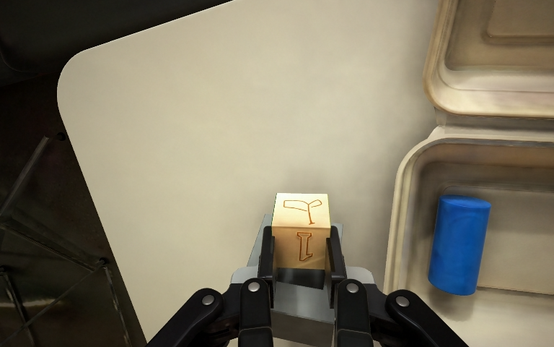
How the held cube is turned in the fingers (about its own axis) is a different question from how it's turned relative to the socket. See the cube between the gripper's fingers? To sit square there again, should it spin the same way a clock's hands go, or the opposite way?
It should spin the opposite way to a clock's hands, by 3°.
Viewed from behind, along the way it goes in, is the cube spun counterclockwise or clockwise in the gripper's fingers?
clockwise
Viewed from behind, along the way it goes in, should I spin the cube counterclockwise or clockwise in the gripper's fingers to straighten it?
counterclockwise
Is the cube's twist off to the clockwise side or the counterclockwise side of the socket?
counterclockwise
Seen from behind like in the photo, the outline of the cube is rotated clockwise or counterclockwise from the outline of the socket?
counterclockwise
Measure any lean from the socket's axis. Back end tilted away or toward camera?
away
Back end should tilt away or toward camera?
toward
